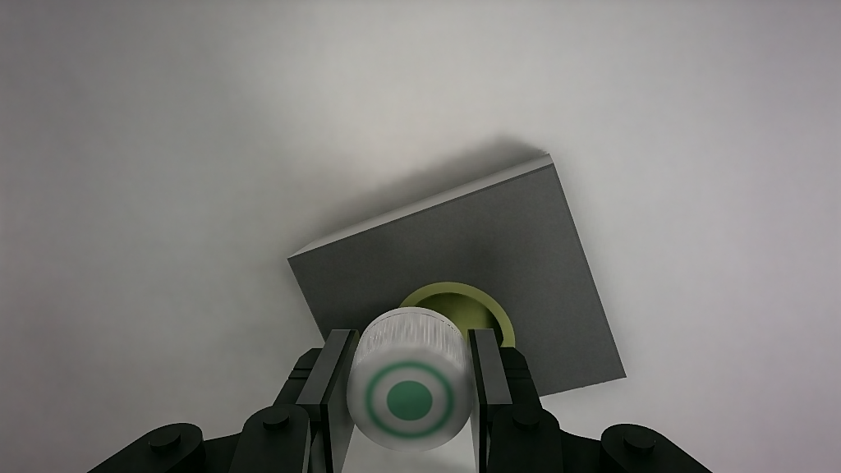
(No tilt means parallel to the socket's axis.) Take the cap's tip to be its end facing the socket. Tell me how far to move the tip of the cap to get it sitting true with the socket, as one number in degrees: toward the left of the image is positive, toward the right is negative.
-10°
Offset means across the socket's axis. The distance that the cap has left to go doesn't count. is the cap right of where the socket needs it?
no
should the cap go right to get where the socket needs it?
yes
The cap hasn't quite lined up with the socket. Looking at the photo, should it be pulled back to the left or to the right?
It should be pulled back to the right.
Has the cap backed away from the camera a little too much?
No
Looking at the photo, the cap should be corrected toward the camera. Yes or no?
No
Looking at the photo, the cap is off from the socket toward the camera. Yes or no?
Yes
